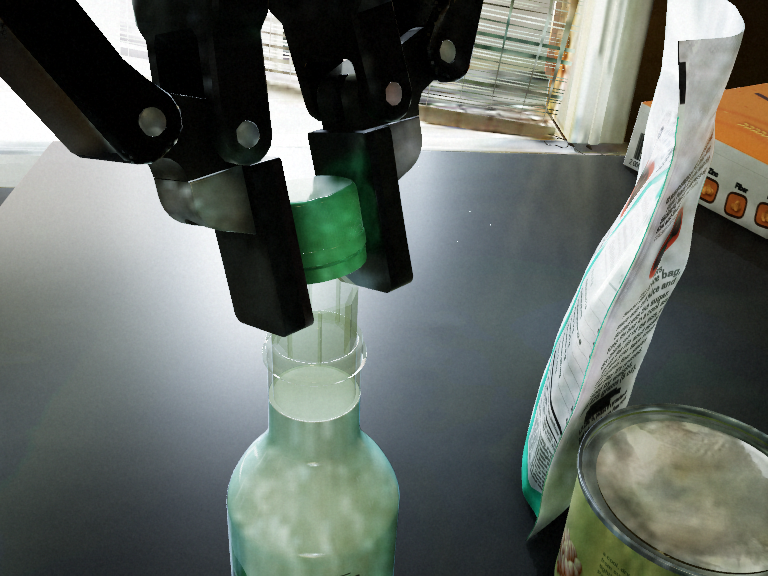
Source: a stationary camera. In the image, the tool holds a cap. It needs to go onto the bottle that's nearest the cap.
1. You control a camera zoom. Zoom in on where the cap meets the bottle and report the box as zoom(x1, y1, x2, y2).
zoom(210, 140, 440, 370)
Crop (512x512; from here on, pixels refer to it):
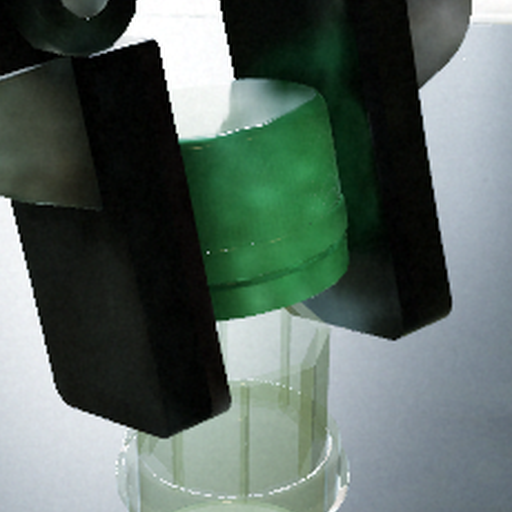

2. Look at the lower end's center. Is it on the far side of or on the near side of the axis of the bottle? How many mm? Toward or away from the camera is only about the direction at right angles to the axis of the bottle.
1 mm to the far side

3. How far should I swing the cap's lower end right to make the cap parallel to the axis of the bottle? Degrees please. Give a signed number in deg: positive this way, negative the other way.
-10

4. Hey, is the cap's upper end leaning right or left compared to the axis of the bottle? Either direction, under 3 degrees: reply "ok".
Left

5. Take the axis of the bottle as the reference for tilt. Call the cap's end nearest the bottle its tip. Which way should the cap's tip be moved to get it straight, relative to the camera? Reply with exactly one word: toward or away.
away

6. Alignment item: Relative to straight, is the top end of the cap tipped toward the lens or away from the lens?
The top end is tipped 11° away from the lens.

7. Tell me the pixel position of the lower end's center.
(231, 279)

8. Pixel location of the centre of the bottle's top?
(233, 334)

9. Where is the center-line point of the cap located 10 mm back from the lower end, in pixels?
(215, 188)

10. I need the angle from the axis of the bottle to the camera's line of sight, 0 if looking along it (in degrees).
58

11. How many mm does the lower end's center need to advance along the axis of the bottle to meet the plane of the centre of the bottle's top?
6 mm

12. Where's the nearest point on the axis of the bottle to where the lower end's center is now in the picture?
(233, 282)

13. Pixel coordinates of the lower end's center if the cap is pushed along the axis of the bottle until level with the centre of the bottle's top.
(230, 331)
